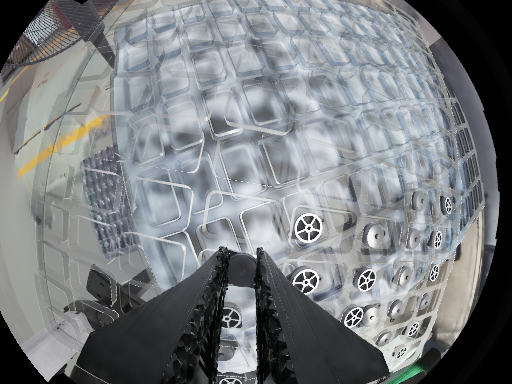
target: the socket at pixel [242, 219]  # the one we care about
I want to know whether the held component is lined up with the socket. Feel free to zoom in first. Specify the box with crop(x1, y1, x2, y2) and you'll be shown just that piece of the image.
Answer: crop(110, 154, 340, 384)
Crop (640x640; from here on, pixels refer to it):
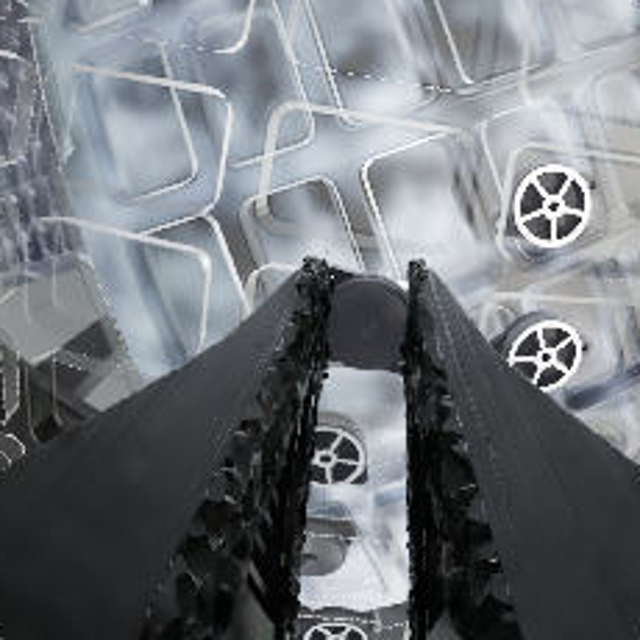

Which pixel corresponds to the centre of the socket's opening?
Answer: x=367, y=181

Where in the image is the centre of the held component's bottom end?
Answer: x=367, y=318

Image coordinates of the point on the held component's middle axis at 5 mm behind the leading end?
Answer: x=366, y=326

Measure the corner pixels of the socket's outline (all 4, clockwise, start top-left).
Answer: x=271, y=95, x=482, y=130, x=461, y=261, x=250, y=230

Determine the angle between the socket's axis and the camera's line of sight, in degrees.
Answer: 5.1°

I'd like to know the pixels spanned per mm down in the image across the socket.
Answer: 5.2

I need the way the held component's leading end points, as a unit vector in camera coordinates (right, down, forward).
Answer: [-0.05, 0.09, 0.99]

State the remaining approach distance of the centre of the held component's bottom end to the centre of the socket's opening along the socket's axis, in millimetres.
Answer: Hard to tell when looking along the axis: about 0 to 11 mm. A side view would help.

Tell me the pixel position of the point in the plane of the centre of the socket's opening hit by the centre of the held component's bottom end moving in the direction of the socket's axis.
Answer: x=366, y=316

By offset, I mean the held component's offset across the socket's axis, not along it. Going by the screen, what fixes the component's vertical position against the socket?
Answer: Bring it higher

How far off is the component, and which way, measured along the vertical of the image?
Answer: 27.3 mm toward the bottom

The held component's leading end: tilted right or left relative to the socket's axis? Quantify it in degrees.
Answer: Right, 3.8°

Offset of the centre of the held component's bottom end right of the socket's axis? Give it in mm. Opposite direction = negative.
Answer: -0.3

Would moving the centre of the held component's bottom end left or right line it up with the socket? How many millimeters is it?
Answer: Right, 0.3 mm
